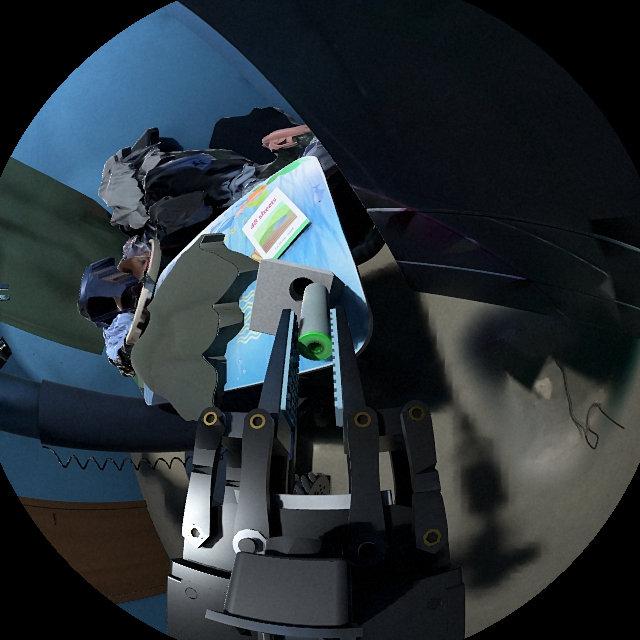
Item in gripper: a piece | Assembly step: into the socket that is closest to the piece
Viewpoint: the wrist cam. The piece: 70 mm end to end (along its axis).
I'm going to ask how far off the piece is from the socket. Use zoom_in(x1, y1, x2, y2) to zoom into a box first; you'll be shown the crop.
zoom_in(260, 250, 370, 360)
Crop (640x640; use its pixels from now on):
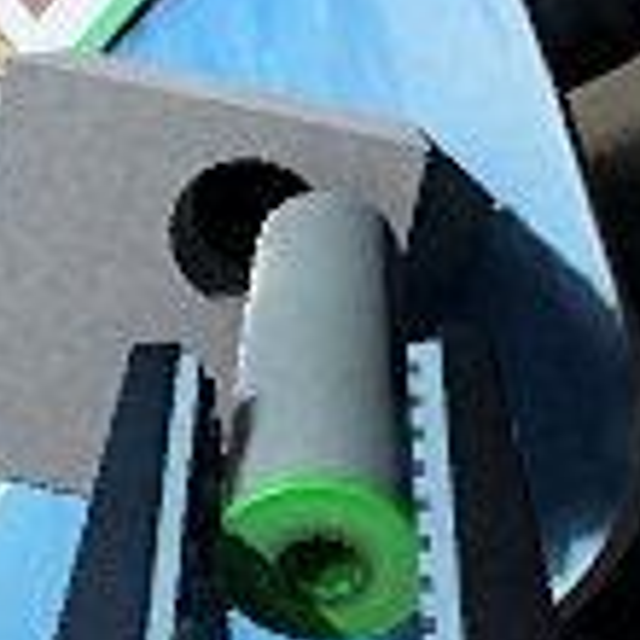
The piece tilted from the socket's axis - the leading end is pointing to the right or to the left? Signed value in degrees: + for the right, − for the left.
+1
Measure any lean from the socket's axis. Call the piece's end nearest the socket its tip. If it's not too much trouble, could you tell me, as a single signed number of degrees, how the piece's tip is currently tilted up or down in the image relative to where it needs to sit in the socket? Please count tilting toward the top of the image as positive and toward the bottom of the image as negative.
+16°
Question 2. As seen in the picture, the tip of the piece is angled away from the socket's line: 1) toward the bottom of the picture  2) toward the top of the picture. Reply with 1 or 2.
2
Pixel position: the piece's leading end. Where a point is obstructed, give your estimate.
[329, 248]
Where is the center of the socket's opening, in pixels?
[250, 234]
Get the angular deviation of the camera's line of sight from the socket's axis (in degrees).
9
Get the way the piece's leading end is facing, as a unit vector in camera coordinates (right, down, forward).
[0.01, -0.53, 0.85]
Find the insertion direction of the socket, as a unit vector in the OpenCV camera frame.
[-0.01, -0.27, 0.96]
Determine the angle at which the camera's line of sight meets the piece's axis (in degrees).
26
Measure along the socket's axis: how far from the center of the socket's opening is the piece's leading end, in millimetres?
Hard to tell from nearly end-on: about 0 to 14 mm. A side view would help.
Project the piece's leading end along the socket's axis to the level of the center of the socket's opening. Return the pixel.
[329, 240]
